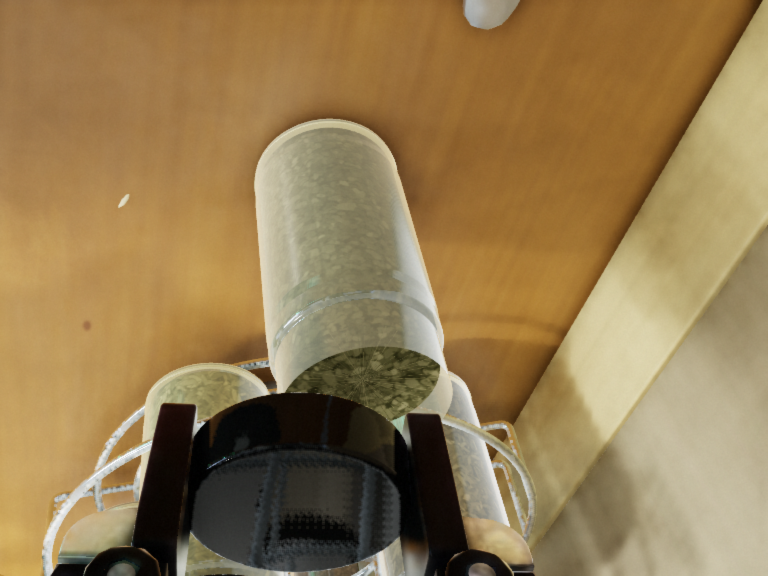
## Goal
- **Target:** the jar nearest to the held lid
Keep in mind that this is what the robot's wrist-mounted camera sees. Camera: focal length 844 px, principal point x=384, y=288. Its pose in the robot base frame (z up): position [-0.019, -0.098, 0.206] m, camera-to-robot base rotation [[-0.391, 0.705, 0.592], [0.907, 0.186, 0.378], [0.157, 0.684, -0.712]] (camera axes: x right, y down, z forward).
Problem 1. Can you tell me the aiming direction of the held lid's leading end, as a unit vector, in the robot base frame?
[-0.03, 0.11, -0.99]
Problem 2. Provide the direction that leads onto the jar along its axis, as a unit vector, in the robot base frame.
[0.00, 0.00, -1.00]
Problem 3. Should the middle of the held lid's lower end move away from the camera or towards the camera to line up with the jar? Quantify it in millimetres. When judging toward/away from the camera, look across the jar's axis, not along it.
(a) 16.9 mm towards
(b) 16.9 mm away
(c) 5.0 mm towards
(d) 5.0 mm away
d
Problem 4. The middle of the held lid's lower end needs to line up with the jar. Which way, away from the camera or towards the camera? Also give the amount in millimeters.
away, 5.0 mm
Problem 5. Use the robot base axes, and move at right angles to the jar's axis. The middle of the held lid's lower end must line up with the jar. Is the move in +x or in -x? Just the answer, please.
-x
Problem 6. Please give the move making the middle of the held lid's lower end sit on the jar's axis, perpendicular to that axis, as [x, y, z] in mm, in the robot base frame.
[-2.5, 16.6, 0.0]
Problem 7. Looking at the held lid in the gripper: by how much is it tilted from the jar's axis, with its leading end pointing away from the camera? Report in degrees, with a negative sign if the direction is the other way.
1
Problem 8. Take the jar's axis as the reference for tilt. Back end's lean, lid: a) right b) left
b
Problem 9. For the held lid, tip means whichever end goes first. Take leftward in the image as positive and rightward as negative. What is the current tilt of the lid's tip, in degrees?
-6°
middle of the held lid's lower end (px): x=299, y=462
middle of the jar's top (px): x=362, y=379
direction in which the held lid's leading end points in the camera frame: [-0.05, -0.68, 0.73]
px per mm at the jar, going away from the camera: 2.8
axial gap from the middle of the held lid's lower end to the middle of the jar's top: 23.4 mm
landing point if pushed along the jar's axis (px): x=290, y=376
